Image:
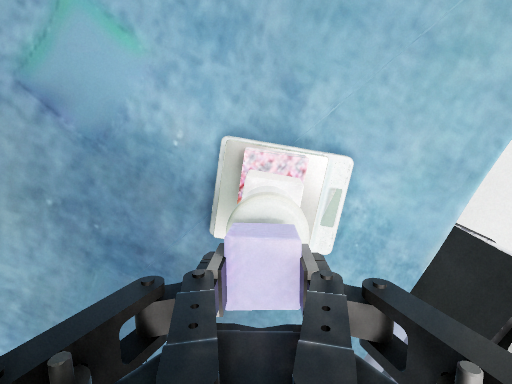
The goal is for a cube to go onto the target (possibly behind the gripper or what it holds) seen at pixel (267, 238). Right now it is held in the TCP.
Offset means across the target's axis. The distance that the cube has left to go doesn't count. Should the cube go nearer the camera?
Yes
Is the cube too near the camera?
No
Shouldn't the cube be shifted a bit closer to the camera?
Yes
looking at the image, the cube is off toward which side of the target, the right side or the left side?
the left side
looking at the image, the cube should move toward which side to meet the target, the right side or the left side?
the right side
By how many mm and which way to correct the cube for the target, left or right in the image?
2.0 mm right
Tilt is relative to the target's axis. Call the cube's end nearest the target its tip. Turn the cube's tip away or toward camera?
toward
